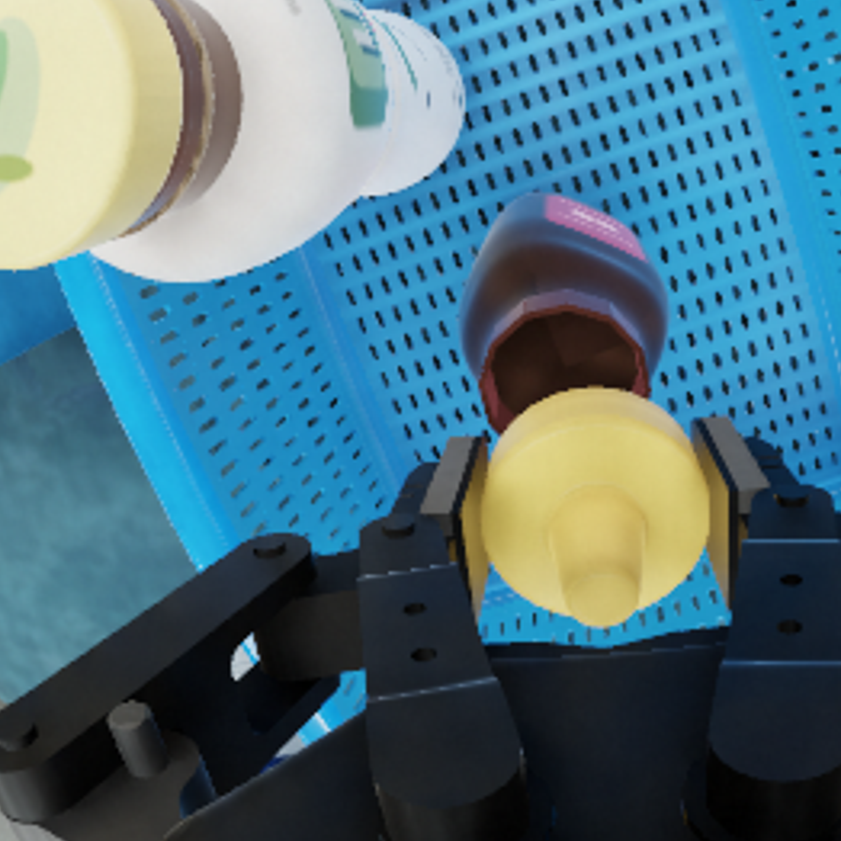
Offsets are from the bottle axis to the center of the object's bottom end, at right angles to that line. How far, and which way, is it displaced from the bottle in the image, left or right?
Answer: 4 mm right
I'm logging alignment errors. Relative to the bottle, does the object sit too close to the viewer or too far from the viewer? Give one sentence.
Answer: It sits too far from the viewer.
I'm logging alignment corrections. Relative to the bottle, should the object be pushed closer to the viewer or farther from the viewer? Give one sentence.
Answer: It should be pushed closer to the viewer.
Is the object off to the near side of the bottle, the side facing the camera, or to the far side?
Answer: far
